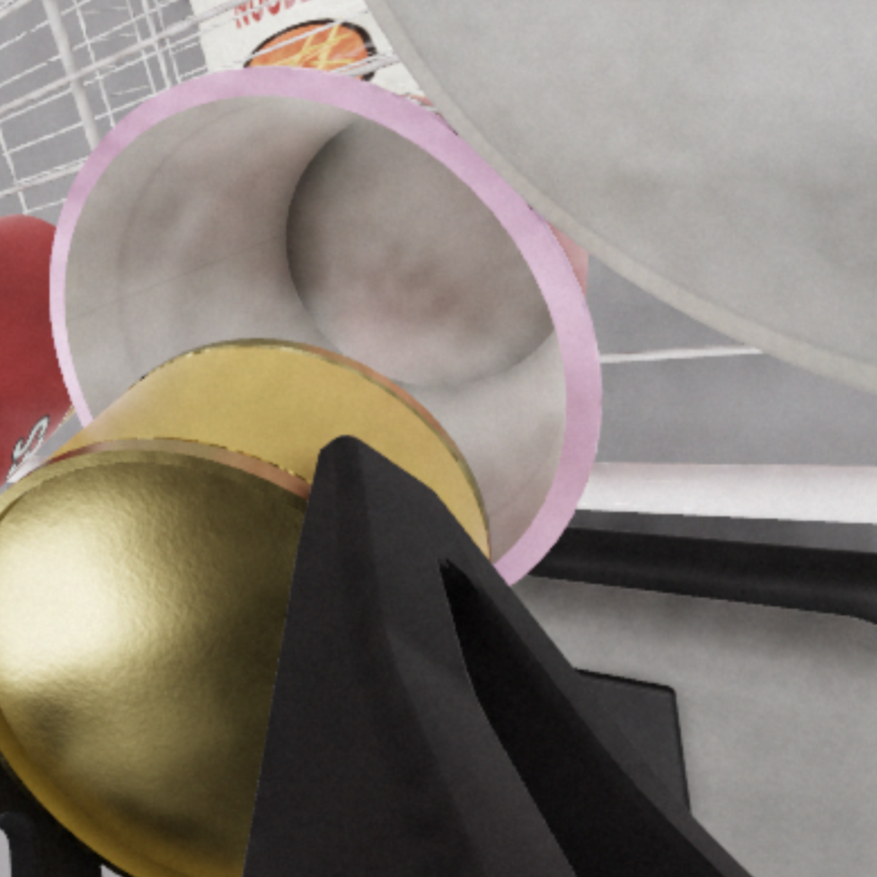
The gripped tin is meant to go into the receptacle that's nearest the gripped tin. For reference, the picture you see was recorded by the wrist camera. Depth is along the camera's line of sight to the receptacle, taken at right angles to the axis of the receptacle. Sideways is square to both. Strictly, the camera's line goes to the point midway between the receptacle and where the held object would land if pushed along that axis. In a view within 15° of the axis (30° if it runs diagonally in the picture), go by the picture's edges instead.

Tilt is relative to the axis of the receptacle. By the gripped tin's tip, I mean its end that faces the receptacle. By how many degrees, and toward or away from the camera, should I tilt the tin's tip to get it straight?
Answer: 14 degrees, toward the camera.

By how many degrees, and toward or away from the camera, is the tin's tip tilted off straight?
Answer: 14 degrees, away from the camera.

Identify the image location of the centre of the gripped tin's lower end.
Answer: (271, 531)

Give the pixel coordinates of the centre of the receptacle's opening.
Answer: (267, 373)

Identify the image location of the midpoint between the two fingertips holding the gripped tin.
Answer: (173, 605)

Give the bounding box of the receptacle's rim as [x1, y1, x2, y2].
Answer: [64, 97, 561, 602]

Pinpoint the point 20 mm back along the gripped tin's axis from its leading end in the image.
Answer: (233, 604)

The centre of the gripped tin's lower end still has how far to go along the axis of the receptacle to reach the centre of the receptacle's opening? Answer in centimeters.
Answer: 1.38 cm

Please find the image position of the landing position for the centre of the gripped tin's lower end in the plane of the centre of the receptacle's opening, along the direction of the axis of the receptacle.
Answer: (310, 486)

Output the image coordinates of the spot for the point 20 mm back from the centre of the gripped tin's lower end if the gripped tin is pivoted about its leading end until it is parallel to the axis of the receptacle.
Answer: (201, 609)

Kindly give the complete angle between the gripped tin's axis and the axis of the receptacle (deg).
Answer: 15 degrees
